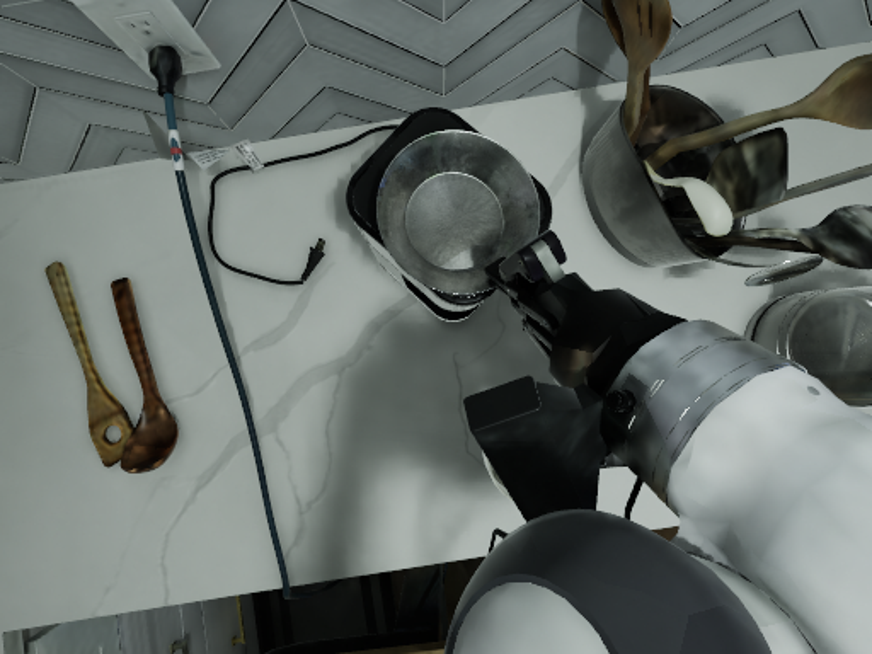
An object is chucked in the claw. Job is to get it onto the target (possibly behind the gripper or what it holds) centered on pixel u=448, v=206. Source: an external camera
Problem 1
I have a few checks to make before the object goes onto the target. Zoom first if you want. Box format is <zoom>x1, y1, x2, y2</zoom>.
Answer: <zoom>330, 70, 710, 450</zoom>
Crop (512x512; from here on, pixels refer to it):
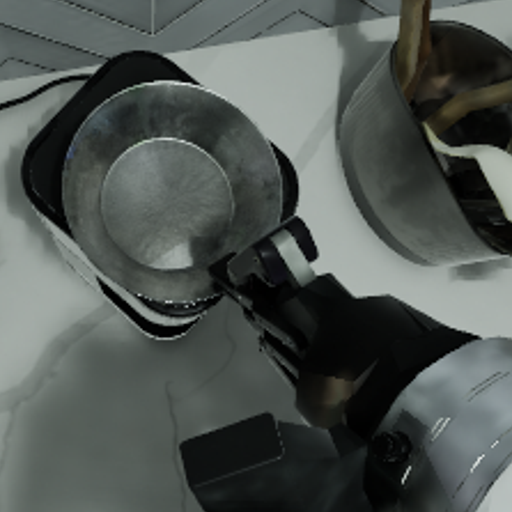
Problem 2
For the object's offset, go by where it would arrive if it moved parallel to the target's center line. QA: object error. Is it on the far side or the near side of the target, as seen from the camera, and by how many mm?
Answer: Near side, 20 mm
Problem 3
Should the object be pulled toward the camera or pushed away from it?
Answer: pushed
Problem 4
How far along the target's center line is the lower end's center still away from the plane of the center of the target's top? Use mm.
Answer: Can't tell exactly from this far: about 0 to 39 mm. A closer look would help.
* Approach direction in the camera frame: [0.01, 0.07, 1.00]
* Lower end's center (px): (167, 205)
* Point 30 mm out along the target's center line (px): (159, 169)
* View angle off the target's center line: 18°
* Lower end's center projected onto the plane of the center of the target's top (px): (166, 213)
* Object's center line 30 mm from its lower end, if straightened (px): (168, 191)
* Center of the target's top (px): (158, 184)
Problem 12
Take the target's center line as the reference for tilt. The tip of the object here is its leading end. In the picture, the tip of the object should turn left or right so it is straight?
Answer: right
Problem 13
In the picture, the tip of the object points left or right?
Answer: left
